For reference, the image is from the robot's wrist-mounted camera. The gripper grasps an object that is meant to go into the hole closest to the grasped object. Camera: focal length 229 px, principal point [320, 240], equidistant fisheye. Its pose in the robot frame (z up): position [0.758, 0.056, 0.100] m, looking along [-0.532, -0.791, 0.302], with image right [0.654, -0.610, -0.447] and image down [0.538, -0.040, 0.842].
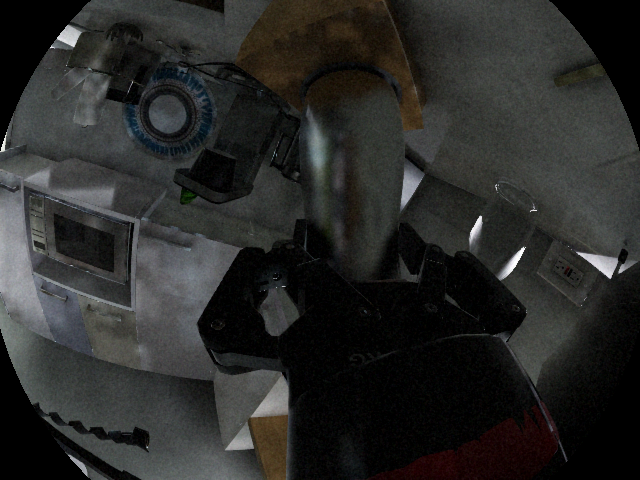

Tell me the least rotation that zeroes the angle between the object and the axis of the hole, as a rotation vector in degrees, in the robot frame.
[0, 0, 0]
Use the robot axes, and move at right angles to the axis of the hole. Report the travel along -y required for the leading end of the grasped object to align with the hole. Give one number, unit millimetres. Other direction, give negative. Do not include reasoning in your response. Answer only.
+5.5
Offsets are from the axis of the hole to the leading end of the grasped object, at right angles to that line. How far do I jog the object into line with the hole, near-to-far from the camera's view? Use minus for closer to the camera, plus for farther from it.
+6.5 mm
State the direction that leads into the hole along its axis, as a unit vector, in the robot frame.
[-0.53, 0.00, -0.85]
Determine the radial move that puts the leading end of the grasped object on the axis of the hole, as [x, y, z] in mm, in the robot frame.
[-3.0, -5.5, 1.9]
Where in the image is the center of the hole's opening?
[350, 96]
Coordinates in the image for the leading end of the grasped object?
[351, 97]
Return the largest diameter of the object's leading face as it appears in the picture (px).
86
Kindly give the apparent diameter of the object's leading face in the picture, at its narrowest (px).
49
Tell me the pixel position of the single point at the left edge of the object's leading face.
[308, 98]
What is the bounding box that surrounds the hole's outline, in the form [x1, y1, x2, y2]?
[303, 65, 397, 119]
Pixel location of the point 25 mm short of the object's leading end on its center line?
[351, 119]
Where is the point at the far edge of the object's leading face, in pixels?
[351, 118]
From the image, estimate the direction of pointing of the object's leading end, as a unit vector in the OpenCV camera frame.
[0.03, -1.00, 0.02]
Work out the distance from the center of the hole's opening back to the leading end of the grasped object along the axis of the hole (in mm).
5.7
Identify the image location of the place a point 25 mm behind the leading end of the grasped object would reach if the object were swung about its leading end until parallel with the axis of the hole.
[351, 119]
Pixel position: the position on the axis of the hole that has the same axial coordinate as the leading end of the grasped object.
[350, 101]
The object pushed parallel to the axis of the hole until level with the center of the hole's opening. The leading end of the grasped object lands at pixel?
[350, 92]
